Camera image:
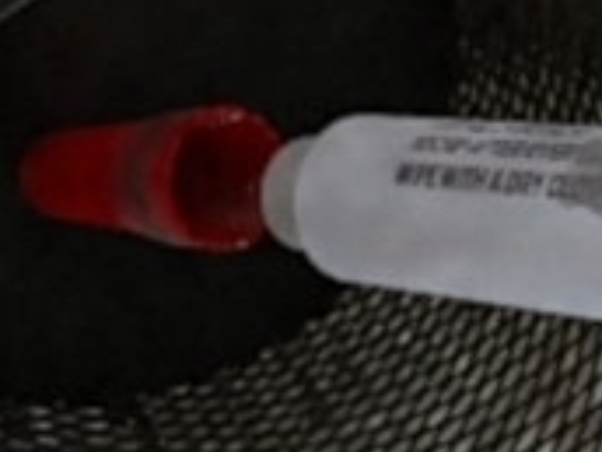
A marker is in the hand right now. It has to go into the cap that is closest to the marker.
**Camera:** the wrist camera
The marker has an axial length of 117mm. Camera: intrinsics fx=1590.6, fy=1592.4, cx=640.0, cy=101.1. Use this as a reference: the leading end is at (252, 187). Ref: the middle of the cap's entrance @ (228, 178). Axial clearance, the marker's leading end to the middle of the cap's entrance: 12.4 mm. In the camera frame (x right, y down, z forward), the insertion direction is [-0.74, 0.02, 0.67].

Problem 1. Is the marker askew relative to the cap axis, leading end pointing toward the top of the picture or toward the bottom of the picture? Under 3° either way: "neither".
neither
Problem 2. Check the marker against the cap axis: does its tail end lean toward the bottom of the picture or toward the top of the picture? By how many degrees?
down, 2°
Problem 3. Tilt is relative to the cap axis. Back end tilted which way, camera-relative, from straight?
Away from the camera.
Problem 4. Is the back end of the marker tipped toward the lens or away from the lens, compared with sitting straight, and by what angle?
Away from the lens, 2°
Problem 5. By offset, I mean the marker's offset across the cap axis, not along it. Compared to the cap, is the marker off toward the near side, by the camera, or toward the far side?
Toward the near side, 6 mm.
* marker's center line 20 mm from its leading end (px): (398, 202)
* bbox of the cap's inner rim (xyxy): [171, 115, 282, 242]
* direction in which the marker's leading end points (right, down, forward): [-0.76, -0.02, 0.65]
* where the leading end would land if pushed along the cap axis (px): (178, 185)
